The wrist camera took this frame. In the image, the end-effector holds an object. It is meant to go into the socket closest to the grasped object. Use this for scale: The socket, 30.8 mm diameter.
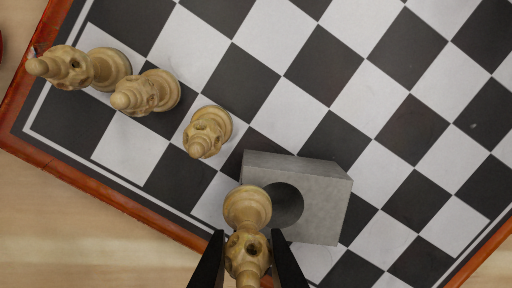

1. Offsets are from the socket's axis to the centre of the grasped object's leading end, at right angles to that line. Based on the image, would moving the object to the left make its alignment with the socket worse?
Yes
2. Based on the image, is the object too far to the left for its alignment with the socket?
Yes
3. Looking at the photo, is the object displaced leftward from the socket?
Yes
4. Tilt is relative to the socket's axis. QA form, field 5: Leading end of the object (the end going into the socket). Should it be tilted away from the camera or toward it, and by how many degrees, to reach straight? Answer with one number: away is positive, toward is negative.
5°
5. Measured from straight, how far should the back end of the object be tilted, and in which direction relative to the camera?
5°, toward the camera
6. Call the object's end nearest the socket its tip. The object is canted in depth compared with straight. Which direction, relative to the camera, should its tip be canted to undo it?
Away from the camera
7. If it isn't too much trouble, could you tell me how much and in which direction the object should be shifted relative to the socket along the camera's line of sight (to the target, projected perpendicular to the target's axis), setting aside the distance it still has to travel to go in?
6 mm away from the camera
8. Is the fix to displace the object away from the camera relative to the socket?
Yes
